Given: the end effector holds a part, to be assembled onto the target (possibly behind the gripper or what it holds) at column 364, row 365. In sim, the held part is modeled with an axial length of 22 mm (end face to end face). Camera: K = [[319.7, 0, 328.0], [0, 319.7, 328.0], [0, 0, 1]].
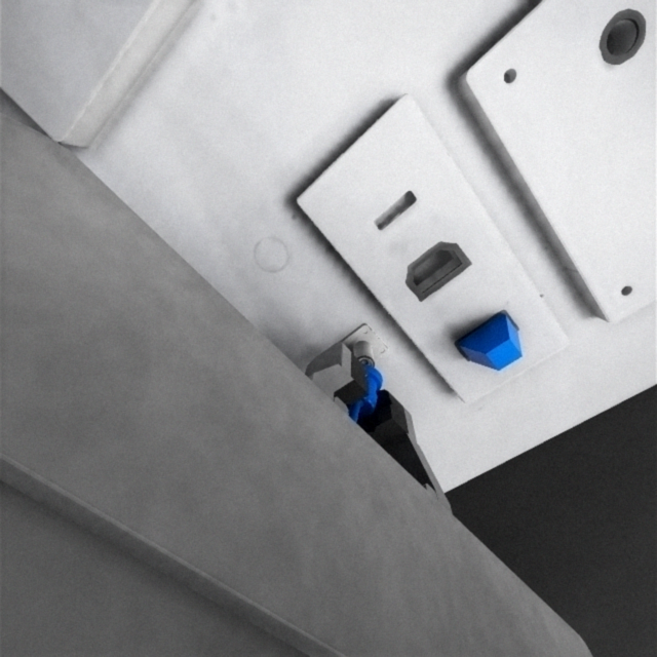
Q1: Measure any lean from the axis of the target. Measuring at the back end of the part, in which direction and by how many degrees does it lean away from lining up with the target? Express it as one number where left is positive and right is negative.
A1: +17°
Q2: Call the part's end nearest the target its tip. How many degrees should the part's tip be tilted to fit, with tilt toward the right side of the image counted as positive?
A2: -17°
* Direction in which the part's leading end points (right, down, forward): [0.30, -0.61, 0.74]
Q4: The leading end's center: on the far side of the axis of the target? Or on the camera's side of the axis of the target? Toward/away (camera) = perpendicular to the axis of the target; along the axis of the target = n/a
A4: Far side
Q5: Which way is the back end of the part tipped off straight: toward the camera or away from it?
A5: The back end is tipped away from the camera.
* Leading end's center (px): x=364, y=376
